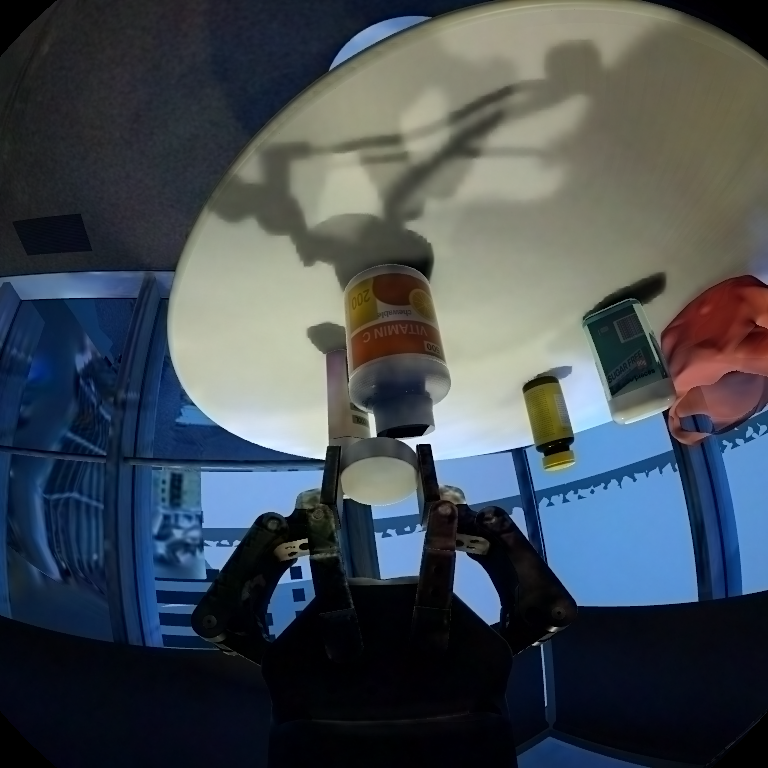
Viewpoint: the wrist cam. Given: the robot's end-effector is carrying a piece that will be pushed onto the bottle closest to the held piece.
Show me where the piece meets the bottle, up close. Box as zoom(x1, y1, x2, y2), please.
zoom(260, 370, 450, 560)
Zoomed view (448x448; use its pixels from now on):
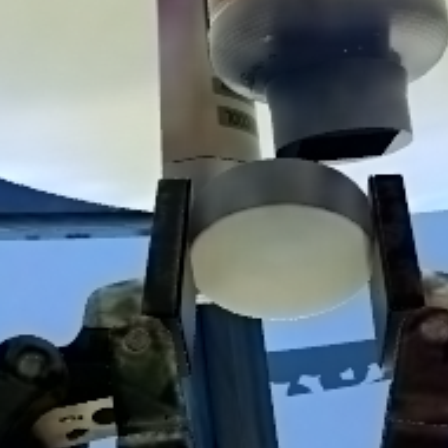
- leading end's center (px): (280, 223)
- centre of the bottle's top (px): (344, 148)
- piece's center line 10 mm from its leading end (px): (281, 258)
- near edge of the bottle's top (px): (345, 129)
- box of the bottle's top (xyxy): [274, 127, 412, 166]
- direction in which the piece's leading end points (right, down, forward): [-0.04, -0.57, 0.82]
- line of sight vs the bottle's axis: 76 degrees
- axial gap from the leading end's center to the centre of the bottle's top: 15.3 mm
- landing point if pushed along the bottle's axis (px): (273, 155)
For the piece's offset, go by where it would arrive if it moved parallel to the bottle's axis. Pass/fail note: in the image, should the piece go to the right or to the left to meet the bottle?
To the right
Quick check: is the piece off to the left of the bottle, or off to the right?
It's off to the left.
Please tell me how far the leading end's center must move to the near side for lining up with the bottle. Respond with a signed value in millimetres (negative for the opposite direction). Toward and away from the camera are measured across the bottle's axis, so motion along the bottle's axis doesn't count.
-1.1
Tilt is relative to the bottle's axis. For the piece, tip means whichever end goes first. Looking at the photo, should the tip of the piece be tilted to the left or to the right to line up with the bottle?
To the left.
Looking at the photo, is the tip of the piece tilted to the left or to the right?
To the right.
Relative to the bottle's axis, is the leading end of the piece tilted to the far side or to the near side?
far side
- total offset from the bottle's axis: 15.9 mm
